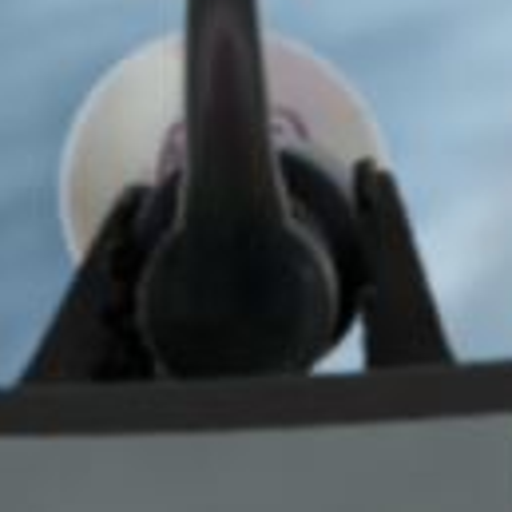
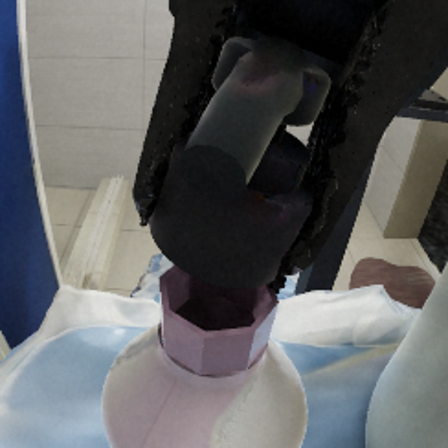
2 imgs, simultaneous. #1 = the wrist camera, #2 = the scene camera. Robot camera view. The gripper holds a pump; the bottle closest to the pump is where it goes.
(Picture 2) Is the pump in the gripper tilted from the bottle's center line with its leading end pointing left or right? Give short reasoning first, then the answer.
Leading end at (218, 236)
30 mm back along its center line: (269, 109)
If it were straight, that would be at (231, 104)
The difference has a component of 38.9 px right
At about 5.56 px/mm, that's 38.9 / 5.56 = 7.0 mm
Its rear end leans asin(7.0 / 30) = 13° that way, so its leading end points left
Answer: Left
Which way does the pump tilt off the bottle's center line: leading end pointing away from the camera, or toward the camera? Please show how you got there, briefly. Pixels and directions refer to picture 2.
If it were straight, the pump would be seen about 51° from end-on
It's seen about 55° from end-on
Its rear end leans 55 - 51 = 4° away from the camera, so its leading end points toward the camera
Answer: Toward
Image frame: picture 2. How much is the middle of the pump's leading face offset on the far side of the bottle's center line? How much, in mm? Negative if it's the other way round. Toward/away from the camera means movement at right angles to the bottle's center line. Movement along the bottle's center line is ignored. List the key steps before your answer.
Leading end at (218, 236), bottle at (218, 290)
Gap along the axis ≈ 6.7 mm
Pushed straight on, it lands at (216, 259)
Its miss has a component of 30.0 px away from the camera
Scale that way ≈ 3.21 px/mm
Offset = 30.0 / 3.21 = 9.3 mm
Answer: 9.3
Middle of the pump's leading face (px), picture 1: (267, 244)
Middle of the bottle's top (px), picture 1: (240, 180)
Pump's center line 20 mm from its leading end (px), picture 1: (244, 269)
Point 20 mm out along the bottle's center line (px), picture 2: (226, 212)
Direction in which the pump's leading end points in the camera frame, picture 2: [-0.32, 0.85, 0.42]
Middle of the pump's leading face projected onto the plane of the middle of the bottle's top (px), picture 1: (263, 242)
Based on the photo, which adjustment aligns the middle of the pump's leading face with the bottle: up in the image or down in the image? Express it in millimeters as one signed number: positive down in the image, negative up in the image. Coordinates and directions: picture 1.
-8.8
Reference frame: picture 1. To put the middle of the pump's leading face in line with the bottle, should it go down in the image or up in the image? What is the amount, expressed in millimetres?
Up, 8.8 mm
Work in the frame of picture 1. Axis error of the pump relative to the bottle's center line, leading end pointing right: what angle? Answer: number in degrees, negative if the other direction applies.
12
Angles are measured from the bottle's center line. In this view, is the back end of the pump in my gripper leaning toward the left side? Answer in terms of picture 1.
Yes
